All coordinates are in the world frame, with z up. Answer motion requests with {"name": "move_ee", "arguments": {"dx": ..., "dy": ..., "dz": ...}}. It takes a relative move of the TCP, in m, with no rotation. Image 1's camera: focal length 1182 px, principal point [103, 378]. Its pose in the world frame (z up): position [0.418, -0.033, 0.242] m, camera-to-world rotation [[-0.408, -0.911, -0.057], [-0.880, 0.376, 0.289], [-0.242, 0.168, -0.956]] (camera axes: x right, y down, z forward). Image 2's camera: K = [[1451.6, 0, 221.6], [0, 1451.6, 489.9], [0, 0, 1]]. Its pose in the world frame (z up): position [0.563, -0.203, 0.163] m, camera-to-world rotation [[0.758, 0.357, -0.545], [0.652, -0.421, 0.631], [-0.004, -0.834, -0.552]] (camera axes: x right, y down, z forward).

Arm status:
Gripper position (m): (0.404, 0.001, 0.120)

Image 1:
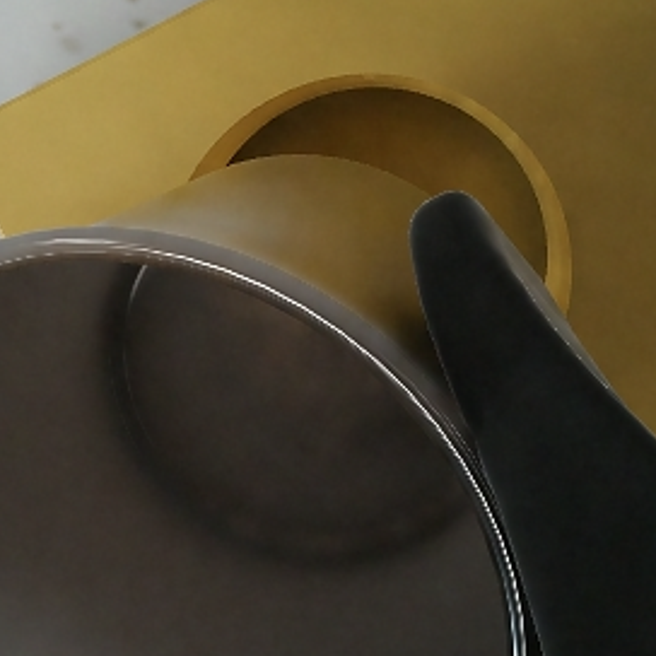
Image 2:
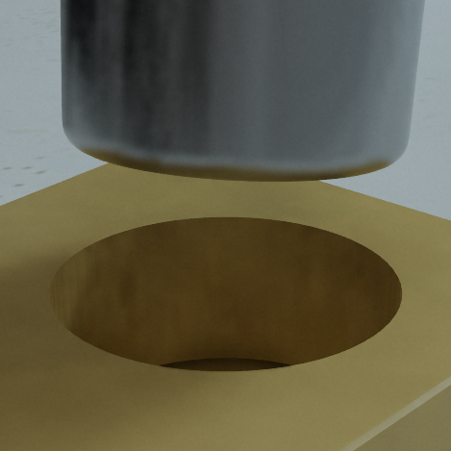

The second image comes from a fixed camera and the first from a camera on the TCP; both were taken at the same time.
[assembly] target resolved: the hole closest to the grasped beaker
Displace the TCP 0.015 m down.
{"name": "move_ee", "arguments": {"dx": 0.000, "dy": 0.000, "dz": -0.015}}
